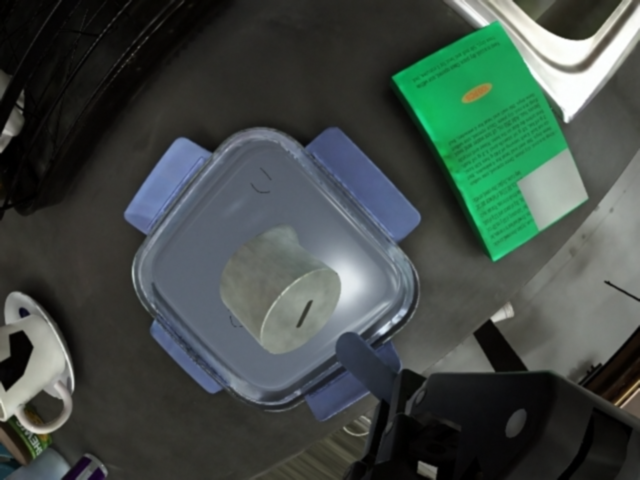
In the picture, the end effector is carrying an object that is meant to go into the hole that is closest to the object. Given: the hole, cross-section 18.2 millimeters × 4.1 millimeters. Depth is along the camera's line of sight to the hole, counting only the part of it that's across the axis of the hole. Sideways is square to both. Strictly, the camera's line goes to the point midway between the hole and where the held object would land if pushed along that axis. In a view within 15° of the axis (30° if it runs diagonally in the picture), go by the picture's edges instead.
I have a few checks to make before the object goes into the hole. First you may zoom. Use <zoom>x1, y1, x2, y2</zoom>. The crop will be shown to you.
<zoom>260, 250, 400, 390</zoom>
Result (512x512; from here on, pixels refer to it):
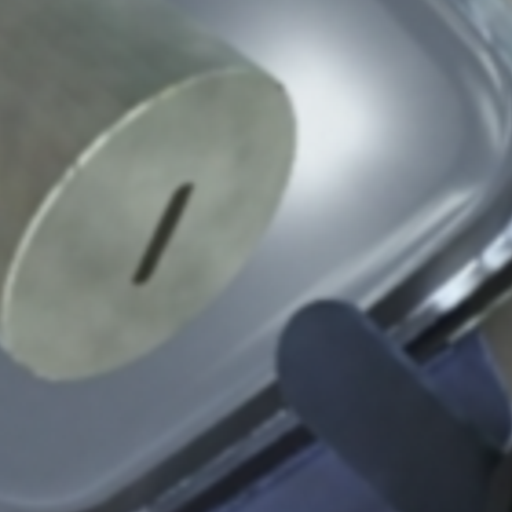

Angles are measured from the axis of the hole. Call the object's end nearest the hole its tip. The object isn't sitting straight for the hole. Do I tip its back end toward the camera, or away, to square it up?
Away

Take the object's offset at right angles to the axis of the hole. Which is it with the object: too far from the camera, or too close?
Too close to the camera, 2 mm.

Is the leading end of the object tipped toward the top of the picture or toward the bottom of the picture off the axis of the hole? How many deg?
Up, 3 degrees

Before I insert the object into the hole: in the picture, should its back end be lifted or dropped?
Lifted

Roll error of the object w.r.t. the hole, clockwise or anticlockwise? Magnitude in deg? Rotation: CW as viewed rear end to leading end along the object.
Clockwise, 1 degree

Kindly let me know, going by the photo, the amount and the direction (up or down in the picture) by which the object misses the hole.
Up, 2 mm

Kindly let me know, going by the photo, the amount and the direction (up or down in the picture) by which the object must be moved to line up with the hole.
Down, 2 mm

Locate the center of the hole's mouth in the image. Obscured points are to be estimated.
[162, 235]

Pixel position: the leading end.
[289, 325]

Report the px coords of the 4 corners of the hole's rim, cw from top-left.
[178, 184], [196, 182], [147, 282], [129, 285]

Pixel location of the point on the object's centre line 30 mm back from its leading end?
[445, 471]

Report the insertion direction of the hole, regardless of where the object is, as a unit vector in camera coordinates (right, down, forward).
[-0.67, -0.46, 0.58]

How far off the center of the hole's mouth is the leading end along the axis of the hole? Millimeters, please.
25 mm

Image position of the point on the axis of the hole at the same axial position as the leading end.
[283, 341]

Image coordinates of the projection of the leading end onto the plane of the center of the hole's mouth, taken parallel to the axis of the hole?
[165, 218]
